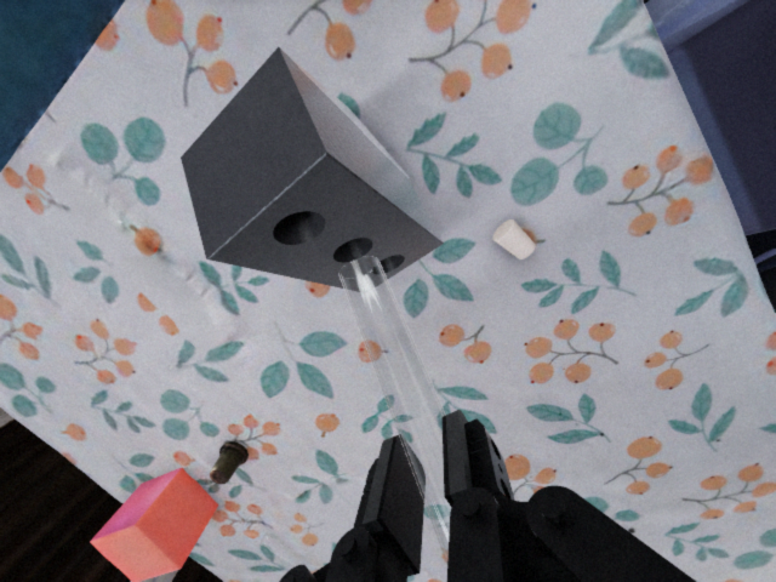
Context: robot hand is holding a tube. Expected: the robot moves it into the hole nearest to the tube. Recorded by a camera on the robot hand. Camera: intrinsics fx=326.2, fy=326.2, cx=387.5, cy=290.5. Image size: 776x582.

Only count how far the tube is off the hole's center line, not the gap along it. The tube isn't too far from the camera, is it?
No, it isn't.
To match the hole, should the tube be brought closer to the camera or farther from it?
Farther
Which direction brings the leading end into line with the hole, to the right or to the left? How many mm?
right, 0.7 mm
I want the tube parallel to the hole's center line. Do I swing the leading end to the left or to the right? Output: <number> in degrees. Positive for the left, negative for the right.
1
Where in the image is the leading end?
(359, 267)
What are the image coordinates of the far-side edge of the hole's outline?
(357, 259)
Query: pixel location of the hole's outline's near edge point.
(349, 240)
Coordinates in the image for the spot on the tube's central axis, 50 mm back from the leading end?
(400, 371)
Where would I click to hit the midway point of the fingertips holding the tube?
(433, 456)
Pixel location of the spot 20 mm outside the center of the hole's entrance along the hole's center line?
(368, 285)
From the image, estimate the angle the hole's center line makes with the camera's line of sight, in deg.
62 degrees
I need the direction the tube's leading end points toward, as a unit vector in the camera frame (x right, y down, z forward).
[-0.37, -0.87, 0.33]
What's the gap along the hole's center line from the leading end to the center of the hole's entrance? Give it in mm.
13.2 mm
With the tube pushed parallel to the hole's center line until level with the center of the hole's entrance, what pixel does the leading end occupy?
(348, 244)
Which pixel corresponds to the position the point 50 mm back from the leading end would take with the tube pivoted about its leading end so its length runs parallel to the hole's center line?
(403, 370)
